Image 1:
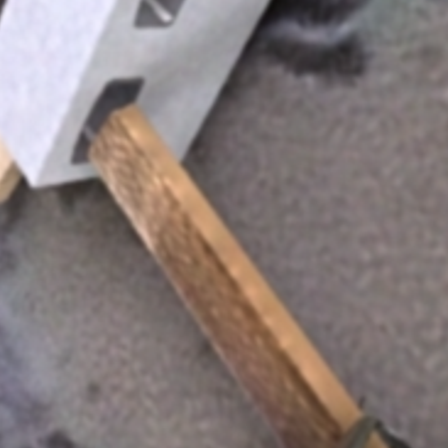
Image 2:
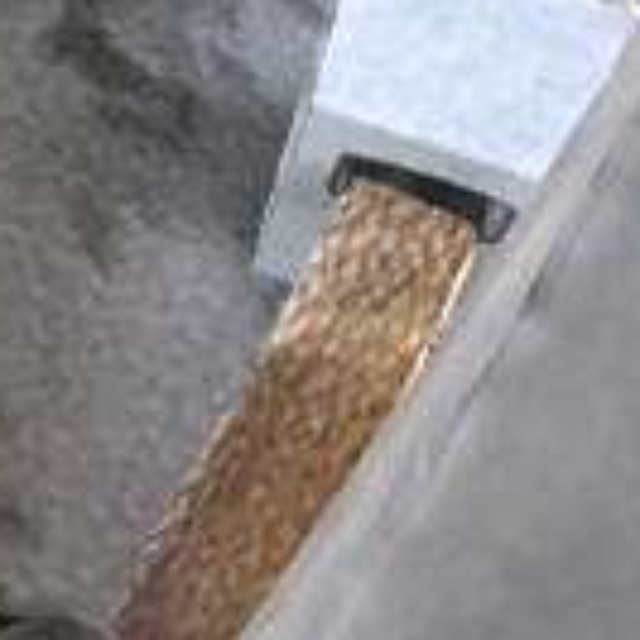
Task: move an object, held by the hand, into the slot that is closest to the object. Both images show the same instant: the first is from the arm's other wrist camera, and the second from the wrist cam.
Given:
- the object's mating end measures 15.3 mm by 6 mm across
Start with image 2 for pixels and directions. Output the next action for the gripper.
Swing the object's tail end 12 deg to the right and 7 deg toward the viewer, pivoting on its leading end. Roll it 10 deg clockwise, as seen from its tail end. Then push it straight in.
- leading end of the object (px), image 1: (109, 130)
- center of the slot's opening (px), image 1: (105, 122)
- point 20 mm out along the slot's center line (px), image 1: (164, 199)
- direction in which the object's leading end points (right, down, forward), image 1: [-0.57, -0.73, 0.37]
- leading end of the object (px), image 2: (416, 211)
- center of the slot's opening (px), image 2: (422, 198)
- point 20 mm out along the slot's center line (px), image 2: (383, 355)
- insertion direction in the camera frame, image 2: [0.28, -0.84, 0.47]
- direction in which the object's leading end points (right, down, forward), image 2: [0.47, -0.82, 0.32]
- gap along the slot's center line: 2.0 mm
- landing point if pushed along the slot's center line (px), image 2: (420, 196)
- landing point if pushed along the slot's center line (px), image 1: (104, 123)
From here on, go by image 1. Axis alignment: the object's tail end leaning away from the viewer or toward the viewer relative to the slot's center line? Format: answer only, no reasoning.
away
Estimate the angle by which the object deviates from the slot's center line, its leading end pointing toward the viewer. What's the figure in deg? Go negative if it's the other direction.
14
